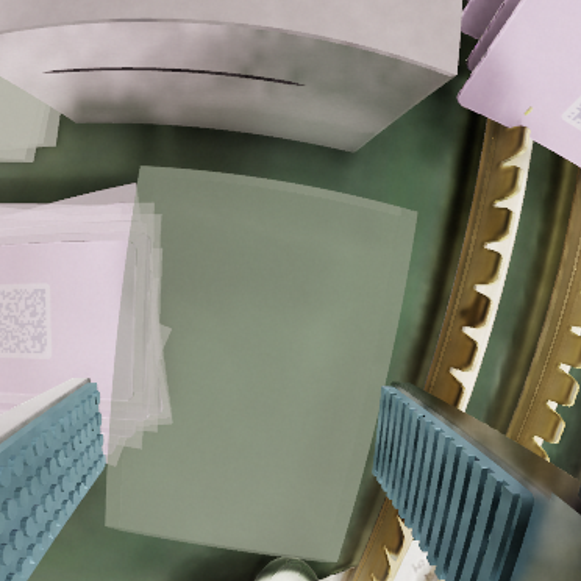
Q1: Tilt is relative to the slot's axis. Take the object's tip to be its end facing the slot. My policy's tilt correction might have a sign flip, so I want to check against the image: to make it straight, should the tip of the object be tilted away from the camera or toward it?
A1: The tip should be tilted toward the camera.

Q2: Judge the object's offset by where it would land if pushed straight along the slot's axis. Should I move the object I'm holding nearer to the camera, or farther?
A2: I should move it farther.

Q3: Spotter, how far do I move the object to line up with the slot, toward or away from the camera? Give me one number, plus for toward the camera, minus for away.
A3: -6 mm

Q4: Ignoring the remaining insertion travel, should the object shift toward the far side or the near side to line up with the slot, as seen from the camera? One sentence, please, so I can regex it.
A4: It should shift toward the far side.

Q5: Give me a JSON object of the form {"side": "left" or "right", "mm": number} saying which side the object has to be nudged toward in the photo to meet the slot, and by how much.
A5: {"side": "left", "mm": 29}

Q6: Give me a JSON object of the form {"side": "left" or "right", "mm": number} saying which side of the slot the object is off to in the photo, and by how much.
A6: {"side": "right", "mm": 29}
